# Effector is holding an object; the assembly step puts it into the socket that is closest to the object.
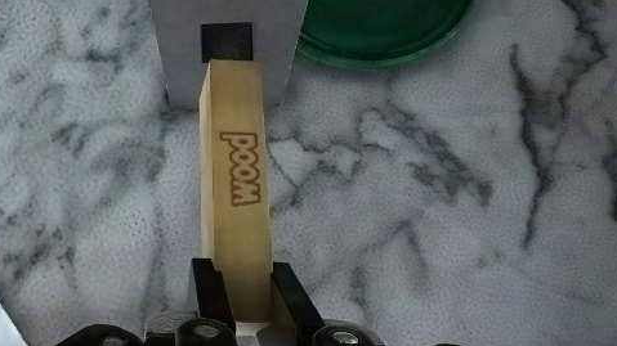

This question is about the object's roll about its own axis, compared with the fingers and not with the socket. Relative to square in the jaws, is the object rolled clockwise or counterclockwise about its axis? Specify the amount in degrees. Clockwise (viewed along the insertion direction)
0°
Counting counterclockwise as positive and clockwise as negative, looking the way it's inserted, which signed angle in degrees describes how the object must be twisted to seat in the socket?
9°
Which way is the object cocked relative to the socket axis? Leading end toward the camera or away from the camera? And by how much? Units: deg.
7° away
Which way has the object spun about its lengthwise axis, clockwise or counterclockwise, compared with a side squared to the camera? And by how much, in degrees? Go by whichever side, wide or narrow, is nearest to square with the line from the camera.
11° clockwise
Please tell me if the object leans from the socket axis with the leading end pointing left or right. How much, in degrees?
1° left
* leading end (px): (227, 81)
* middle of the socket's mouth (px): (227, 44)
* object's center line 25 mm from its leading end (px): (230, 155)
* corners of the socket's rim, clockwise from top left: (199, 24), (258, 21), (253, 61), (201, 63)
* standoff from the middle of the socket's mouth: 12.3 mm
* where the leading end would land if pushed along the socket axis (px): (227, 45)
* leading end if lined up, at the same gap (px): (228, 80)
